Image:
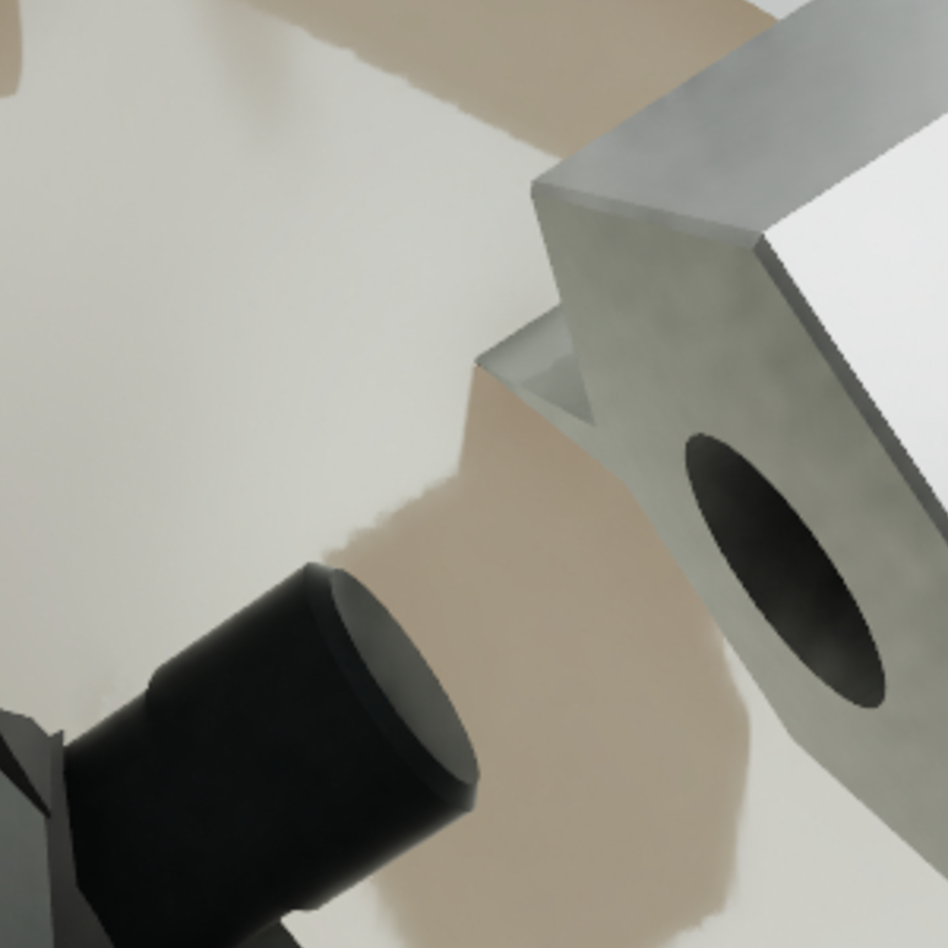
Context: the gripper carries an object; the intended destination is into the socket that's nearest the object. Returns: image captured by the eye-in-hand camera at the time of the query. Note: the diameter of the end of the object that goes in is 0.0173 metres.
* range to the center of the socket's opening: 8.5 cm
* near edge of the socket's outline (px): (825, 551)
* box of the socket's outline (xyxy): [684, 434, 885, 708]
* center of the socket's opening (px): (779, 572)
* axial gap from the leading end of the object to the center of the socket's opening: 23.8 mm
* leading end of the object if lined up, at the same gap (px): (473, 771)
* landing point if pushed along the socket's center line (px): (748, 453)

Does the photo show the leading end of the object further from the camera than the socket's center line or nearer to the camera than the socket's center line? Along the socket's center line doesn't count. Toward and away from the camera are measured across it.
nearer

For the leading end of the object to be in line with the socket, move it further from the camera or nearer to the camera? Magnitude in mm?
further, 8.9 mm

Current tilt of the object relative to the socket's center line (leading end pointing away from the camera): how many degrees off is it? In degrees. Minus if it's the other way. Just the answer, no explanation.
-10

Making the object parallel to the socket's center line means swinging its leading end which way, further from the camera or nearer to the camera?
further
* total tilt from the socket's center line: 10°
